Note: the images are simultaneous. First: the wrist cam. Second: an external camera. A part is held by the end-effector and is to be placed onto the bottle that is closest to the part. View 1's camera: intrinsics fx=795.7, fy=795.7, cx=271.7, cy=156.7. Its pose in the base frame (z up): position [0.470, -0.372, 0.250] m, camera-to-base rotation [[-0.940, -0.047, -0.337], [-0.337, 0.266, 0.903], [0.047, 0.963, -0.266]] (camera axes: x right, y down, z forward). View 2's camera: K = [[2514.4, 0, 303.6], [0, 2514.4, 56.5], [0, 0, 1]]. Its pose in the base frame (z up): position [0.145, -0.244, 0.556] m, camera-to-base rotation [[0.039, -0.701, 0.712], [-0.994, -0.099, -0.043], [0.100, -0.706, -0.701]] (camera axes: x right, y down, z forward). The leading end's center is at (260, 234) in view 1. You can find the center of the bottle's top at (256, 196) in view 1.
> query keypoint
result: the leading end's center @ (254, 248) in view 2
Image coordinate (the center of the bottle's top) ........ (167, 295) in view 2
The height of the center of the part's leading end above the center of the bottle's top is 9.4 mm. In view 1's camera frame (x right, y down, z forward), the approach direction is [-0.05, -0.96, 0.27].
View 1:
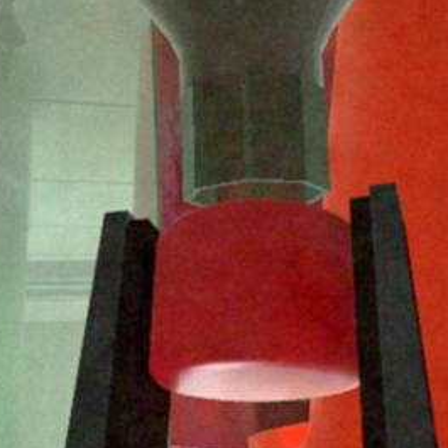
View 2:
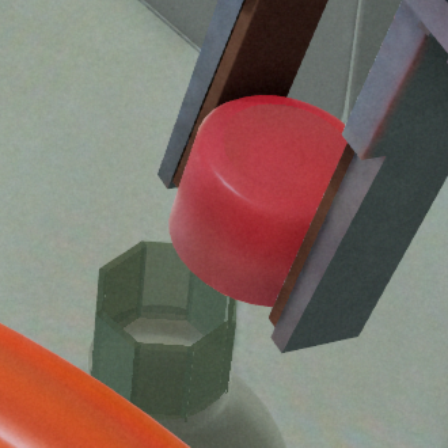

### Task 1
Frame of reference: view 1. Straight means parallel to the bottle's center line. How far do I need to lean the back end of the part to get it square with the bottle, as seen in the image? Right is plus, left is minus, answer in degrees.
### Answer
2.2°

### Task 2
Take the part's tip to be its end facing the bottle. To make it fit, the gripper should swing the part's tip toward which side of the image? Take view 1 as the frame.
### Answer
Left
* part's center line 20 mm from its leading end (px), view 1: (260, 365)
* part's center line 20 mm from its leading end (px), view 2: (285, 164)

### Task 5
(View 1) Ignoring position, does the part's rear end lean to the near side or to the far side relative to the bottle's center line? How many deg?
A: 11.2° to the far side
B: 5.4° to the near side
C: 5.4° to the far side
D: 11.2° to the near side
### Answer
D

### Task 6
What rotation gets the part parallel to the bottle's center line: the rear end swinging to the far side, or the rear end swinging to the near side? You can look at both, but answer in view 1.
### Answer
far side
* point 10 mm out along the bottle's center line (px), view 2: (170, 258)
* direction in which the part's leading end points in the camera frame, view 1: [-0.01, -0.89, 0.45]
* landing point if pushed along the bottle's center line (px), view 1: (257, 175)
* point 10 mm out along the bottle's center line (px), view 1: (259, 253)

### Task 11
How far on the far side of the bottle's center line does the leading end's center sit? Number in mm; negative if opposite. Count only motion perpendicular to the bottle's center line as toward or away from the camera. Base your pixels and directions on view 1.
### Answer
-14.9

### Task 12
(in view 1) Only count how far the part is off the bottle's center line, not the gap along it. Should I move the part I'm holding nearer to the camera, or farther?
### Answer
I should move it farther.
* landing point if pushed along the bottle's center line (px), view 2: (250, 283)
